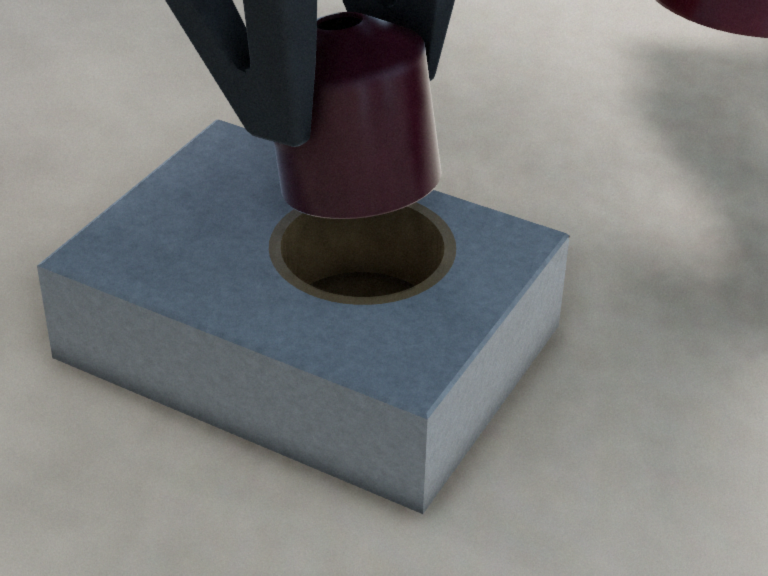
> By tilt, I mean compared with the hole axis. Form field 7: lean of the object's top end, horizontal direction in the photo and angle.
Left, 8°

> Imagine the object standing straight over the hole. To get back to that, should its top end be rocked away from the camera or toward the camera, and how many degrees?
Toward the camera, 9 degrees.
